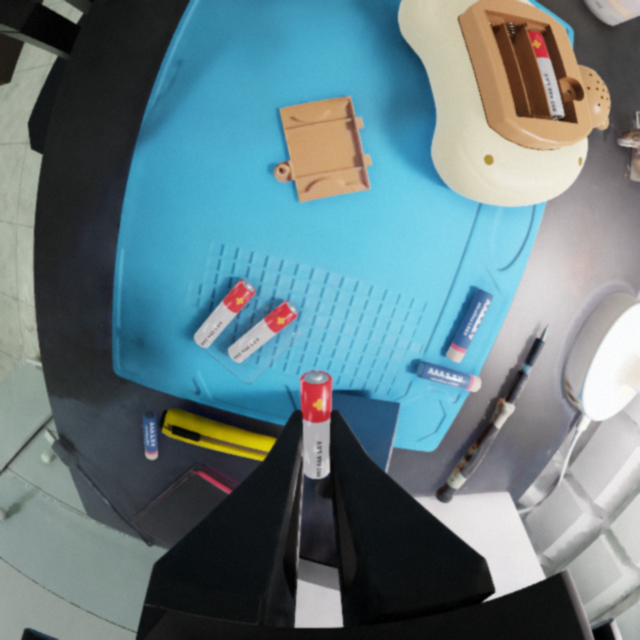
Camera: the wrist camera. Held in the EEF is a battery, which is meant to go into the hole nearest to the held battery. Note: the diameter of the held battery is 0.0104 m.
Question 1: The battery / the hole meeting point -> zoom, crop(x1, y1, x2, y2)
crop(260, 380, 410, 530)
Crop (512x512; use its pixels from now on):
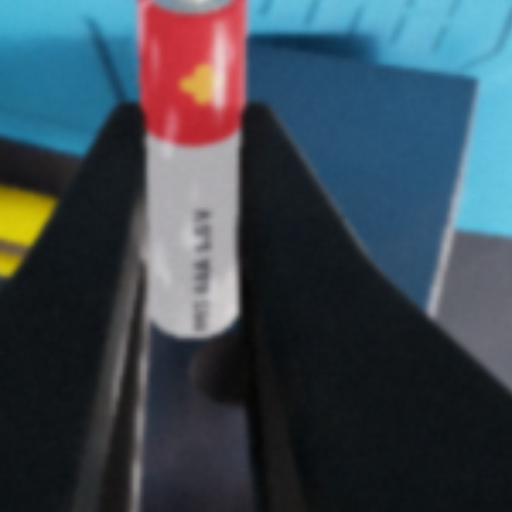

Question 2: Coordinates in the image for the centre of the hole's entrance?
(239, 368)

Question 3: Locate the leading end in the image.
(193, 309)

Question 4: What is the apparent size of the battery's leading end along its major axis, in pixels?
90 px

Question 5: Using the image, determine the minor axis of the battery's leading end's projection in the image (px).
63 px

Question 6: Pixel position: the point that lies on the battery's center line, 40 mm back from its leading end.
(192, 17)

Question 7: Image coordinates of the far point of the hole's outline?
(238, 332)

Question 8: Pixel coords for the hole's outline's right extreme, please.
(290, 367)

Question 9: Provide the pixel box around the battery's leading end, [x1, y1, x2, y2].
[147, 278, 238, 341]

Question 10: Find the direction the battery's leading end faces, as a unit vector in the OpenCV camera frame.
[0.00, 0.95, 0.33]

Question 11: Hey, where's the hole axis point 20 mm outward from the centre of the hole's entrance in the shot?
(241, 251)

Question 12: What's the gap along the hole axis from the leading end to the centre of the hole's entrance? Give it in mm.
6.8 mm

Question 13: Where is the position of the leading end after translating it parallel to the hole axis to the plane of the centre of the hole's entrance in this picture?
(194, 346)

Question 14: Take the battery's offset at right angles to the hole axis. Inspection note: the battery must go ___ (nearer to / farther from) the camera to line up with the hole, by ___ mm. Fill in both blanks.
Nearer to, 3.6 mm

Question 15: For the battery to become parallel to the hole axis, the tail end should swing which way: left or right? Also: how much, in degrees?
left, 1 degree

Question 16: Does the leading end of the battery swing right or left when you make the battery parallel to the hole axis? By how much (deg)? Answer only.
right, 1 degree

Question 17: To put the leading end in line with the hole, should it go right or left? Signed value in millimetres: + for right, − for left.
5.4

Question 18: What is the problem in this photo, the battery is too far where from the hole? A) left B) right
A

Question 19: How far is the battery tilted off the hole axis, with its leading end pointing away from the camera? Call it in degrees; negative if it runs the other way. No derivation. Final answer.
-1
